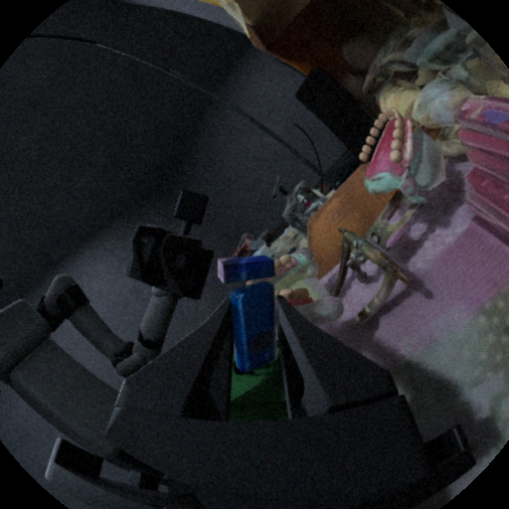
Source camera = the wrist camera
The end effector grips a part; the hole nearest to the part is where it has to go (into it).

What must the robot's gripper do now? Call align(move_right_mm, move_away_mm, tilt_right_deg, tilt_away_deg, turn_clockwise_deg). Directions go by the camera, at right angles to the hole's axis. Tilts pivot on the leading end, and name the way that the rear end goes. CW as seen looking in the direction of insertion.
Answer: align(-0.2, 0.0, 1, -2, 24)

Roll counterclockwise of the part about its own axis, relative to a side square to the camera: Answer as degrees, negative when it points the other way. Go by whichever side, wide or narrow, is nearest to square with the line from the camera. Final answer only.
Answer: 34

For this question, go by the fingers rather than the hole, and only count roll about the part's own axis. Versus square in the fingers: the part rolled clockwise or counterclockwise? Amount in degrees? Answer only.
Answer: counterclockwise, 31 degrees

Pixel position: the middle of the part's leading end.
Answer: [256, 363]

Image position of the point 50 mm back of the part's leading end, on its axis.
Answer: [259, 290]

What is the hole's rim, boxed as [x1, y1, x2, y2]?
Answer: [233, 358, 279, 374]

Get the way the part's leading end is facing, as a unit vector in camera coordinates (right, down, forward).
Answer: [-0.03, 0.97, 0.25]

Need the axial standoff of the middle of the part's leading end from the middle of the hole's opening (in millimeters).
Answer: 2 mm

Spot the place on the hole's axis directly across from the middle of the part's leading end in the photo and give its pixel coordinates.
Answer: [256, 363]

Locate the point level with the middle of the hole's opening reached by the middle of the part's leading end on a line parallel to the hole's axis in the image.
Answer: [256, 366]
